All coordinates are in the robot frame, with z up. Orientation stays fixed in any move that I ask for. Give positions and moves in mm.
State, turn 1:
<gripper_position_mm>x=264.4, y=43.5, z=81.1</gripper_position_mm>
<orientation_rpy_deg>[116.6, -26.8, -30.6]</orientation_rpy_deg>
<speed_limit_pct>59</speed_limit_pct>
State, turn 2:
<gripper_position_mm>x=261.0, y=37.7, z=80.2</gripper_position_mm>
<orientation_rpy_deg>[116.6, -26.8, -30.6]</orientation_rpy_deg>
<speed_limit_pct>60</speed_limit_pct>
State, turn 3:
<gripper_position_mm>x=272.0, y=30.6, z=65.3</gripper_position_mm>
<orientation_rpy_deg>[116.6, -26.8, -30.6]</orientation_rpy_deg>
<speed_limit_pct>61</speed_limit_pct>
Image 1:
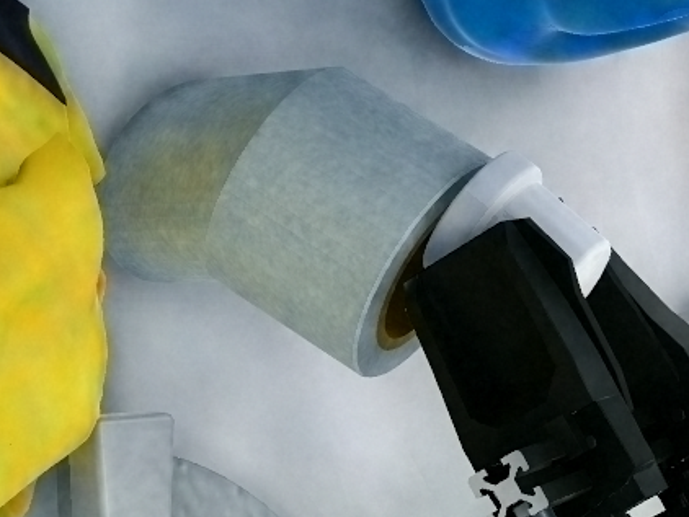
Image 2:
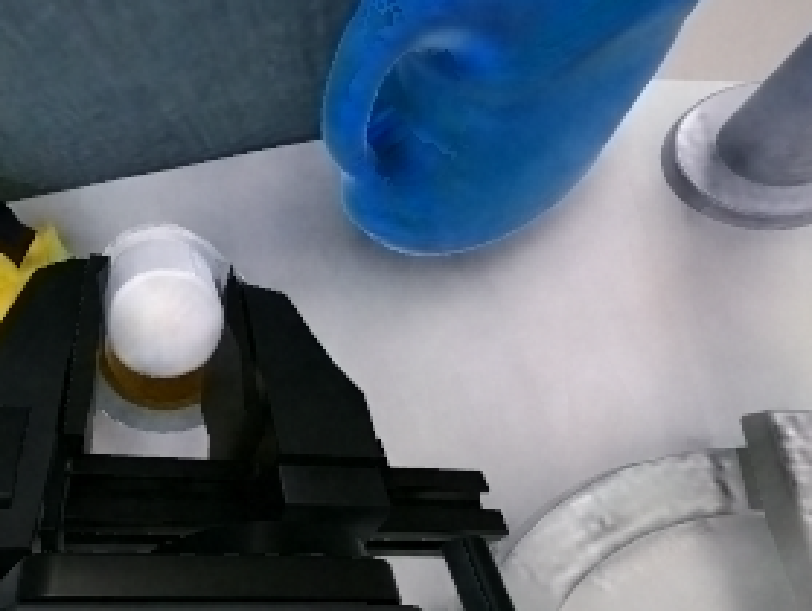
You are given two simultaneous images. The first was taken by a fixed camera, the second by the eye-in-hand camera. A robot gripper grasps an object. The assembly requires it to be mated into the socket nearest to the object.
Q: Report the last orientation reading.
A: [116.6, -26.8, -30.6]
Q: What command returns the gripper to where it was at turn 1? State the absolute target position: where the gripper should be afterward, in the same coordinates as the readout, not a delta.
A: x=264.4, y=43.5, z=81.1
